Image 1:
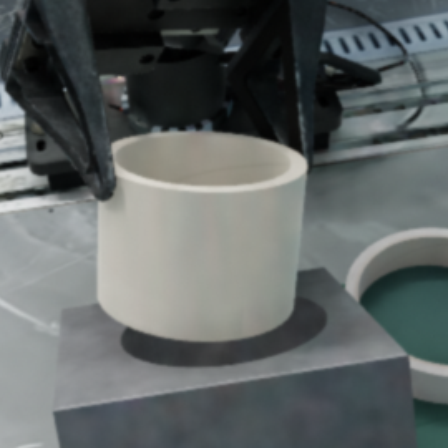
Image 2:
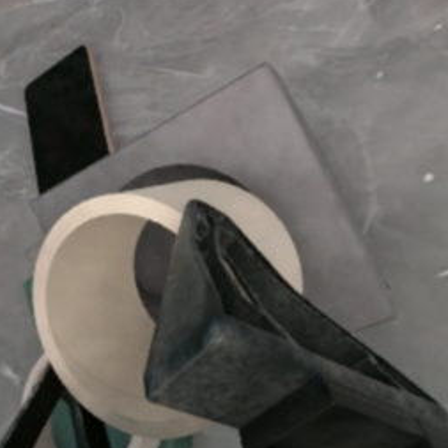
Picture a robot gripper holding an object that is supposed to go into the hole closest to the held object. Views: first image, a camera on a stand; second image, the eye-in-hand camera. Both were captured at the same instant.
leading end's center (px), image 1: [194, 295]
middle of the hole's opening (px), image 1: [221, 325]
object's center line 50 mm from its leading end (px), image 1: [200, 179]
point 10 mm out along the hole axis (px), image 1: [218, 302]
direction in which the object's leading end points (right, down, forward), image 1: [-0.01, 0.93, 0.37]
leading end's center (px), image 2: [203, 275]
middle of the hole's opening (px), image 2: [183, 258]
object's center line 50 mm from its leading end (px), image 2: [140, 311]
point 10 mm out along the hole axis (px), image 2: [177, 264]
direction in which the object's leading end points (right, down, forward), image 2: [0.52, -0.16, 0.84]
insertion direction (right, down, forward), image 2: [0.33, -0.23, 0.92]
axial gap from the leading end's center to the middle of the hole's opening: 12.1 mm
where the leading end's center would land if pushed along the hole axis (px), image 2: [209, 267]
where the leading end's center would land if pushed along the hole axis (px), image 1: [198, 322]
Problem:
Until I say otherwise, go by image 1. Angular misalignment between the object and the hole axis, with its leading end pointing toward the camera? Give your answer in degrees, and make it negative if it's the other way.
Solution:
-8
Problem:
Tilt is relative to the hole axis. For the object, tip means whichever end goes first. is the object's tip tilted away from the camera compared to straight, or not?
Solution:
yes
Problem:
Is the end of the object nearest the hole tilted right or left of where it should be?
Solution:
left
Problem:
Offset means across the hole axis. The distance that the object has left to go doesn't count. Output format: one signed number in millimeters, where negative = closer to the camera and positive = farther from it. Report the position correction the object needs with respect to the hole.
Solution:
-7.5
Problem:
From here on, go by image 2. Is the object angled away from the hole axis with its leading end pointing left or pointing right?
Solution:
right
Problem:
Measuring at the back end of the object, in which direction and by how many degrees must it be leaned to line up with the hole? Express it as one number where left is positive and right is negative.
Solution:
-13°
